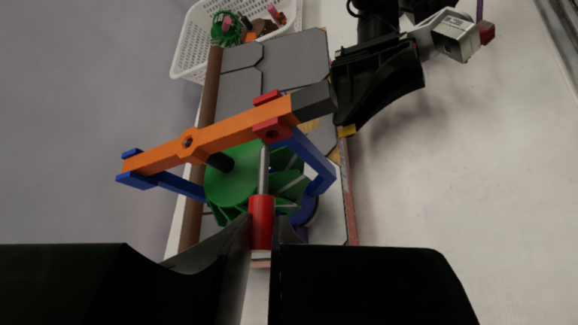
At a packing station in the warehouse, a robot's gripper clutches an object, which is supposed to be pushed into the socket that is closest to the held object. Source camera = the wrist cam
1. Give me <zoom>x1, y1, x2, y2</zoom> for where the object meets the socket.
<zoom>220, 120, 320, 220</zoom>
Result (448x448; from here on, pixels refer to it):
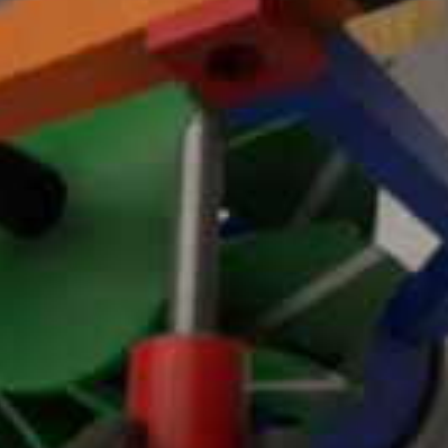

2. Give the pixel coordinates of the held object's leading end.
(200,116)

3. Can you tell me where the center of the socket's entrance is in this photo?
(236,63)

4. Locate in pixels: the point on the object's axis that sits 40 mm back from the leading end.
(188,415)

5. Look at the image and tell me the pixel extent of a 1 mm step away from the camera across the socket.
4.0

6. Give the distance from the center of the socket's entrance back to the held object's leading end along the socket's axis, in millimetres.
8.8 mm

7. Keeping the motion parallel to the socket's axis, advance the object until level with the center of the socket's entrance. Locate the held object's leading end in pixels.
(200,59)

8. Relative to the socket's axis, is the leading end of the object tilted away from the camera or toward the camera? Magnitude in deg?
Toward, 3 degrees

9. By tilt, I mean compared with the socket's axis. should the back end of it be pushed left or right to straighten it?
right

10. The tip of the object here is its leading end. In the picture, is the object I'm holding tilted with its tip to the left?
No
